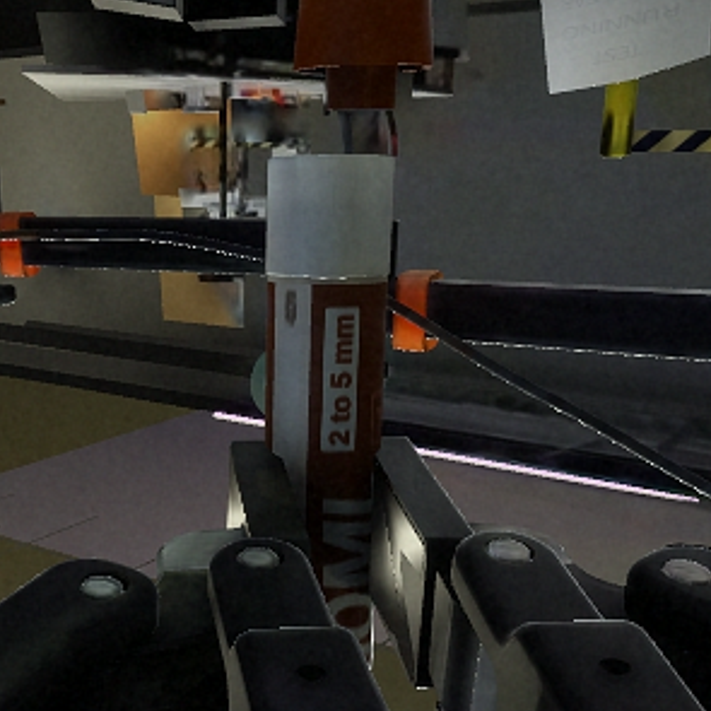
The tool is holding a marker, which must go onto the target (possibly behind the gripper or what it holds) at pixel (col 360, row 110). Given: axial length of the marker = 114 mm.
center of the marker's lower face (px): (330, 157)
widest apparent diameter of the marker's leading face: 126 px
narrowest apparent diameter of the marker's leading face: 6 px
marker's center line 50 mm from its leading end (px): (320, 495)
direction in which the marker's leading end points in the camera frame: [-0.01, -0.97, -0.23]
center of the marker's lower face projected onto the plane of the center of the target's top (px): (332, 111)
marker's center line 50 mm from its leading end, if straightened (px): (320, 491)
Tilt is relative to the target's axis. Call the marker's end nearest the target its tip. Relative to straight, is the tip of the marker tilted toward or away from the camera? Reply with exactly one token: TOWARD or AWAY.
AWAY
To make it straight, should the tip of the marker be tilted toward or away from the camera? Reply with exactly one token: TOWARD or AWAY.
TOWARD
